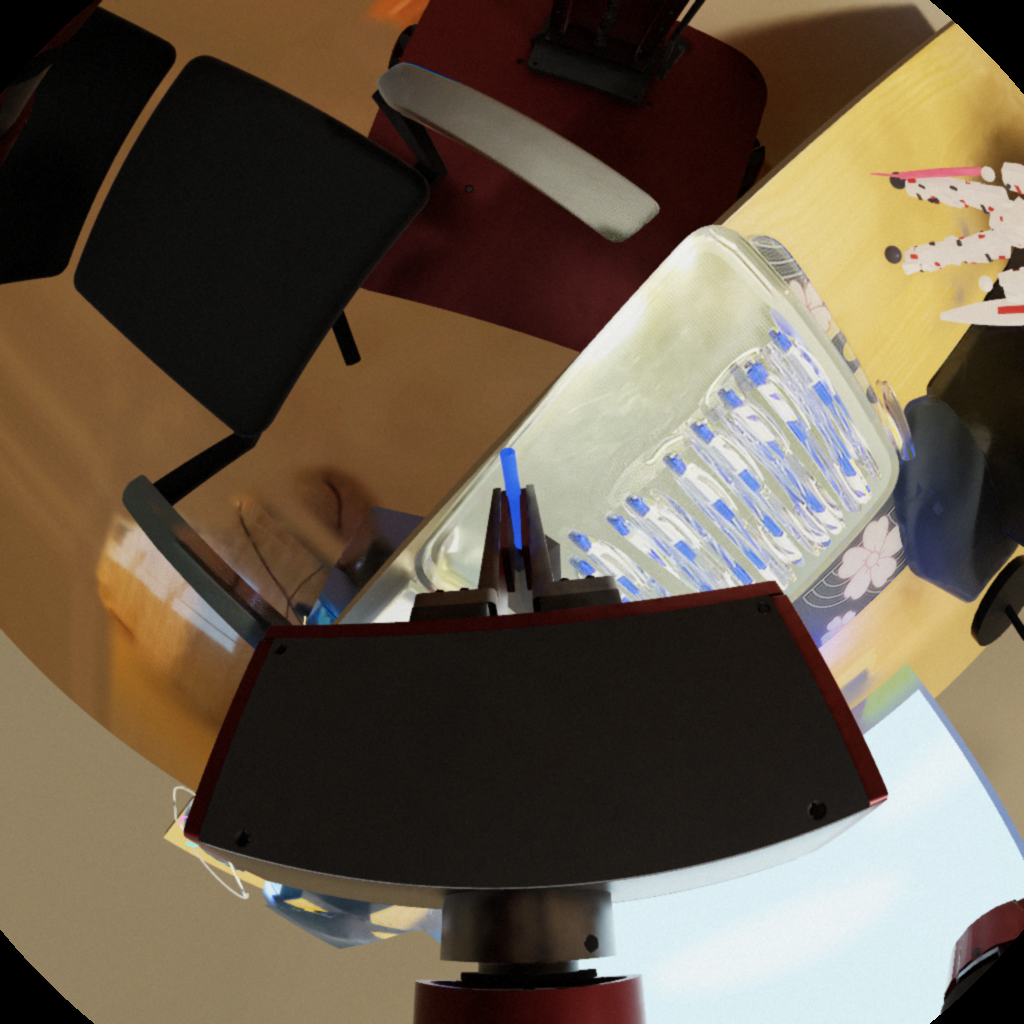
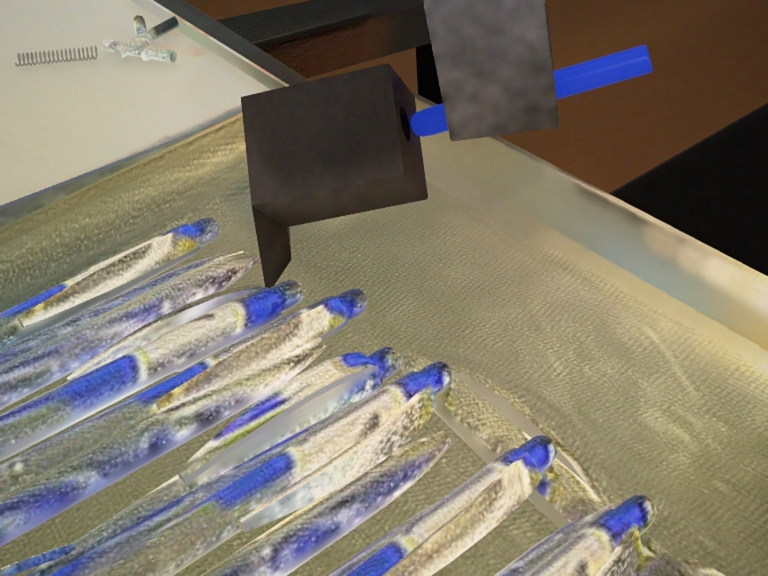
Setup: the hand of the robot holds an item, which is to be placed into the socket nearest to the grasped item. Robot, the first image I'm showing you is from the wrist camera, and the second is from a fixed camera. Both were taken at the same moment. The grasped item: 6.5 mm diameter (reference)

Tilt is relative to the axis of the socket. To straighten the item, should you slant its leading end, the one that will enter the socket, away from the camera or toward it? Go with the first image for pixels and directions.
toward
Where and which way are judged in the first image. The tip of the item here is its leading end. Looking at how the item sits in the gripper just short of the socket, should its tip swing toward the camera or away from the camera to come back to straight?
Its tip should swing 4° toward the camera.
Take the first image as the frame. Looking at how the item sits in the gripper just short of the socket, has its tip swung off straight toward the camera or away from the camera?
Its tip has swung 4° away from the camera.
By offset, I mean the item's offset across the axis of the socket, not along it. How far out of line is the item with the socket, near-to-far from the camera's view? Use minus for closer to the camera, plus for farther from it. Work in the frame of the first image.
+2 mm
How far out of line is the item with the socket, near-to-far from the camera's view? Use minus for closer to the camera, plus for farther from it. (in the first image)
+2 mm
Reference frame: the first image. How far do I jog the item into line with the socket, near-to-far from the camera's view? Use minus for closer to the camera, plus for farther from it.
-2 mm
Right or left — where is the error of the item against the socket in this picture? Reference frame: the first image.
Left
